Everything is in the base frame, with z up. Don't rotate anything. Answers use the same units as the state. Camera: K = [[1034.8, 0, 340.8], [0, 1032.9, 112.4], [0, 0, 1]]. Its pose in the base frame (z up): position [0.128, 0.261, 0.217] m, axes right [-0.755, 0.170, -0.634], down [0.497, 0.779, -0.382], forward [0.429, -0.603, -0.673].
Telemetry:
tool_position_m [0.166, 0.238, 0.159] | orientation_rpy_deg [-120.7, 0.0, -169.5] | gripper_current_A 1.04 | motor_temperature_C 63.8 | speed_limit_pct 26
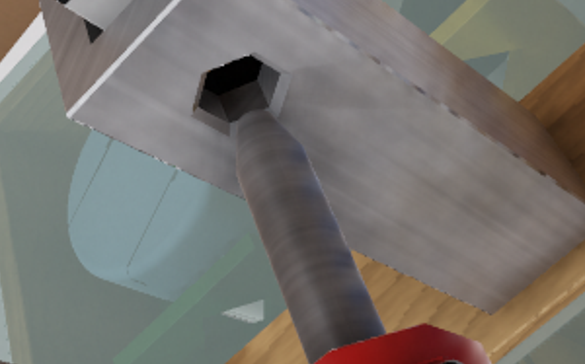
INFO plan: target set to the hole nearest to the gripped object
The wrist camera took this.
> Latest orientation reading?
[-120.7, 0.0, -169.5]

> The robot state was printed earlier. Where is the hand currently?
[0.166, 0.238, 0.159]
